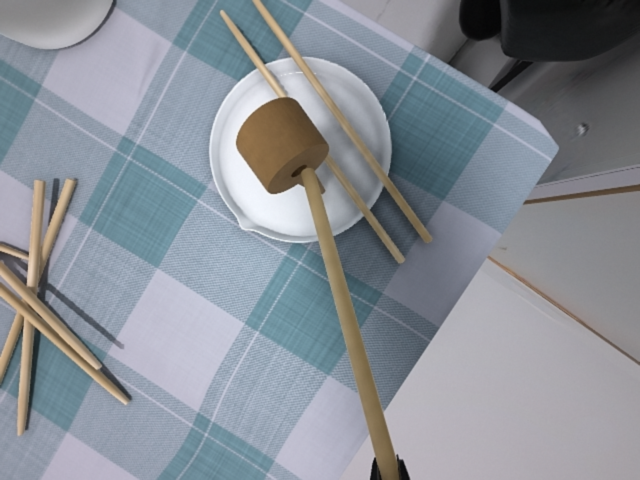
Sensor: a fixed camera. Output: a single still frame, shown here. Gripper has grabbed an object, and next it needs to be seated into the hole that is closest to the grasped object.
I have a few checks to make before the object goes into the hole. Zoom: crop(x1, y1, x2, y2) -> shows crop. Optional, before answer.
crop(270, 140, 370, 240)
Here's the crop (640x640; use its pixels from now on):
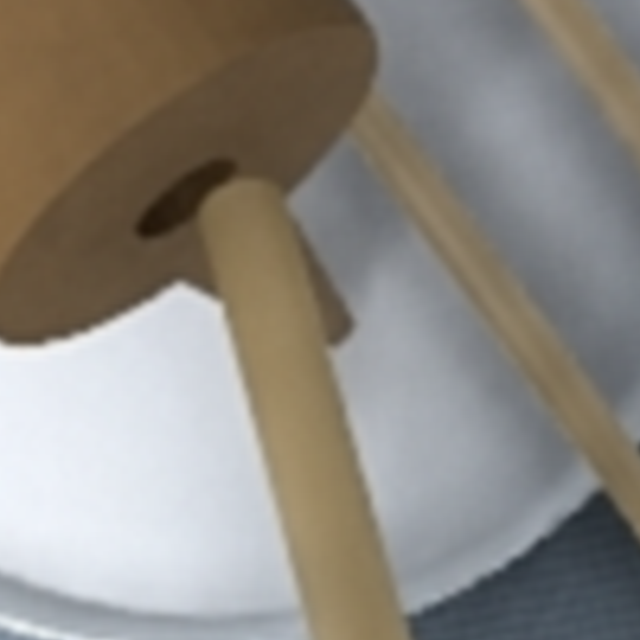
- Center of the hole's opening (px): [186, 199]
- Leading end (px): [239, 199]
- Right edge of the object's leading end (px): [280, 183]
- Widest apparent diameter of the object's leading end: 89 px
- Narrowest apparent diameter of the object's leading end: 51 px
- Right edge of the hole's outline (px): [235, 161]
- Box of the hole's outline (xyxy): [135, 158, 236, 239]
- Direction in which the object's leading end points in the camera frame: [-0.25, -0.93, 0.26]
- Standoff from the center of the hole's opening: 2.1 mm
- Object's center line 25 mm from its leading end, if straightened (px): [498, 560]
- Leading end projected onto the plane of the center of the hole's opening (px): [218, 169]

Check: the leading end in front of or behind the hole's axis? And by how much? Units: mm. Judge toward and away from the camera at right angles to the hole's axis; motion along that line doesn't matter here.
In front, 0.7 mm

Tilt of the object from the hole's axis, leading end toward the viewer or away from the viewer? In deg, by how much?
Away, 19 deg

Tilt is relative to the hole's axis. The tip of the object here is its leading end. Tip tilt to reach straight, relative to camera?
19° toward the camera.

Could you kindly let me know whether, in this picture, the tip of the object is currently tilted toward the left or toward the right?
The tip is tilted toward the right.

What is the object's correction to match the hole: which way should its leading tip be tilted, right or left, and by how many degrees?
Left, 18 degrees
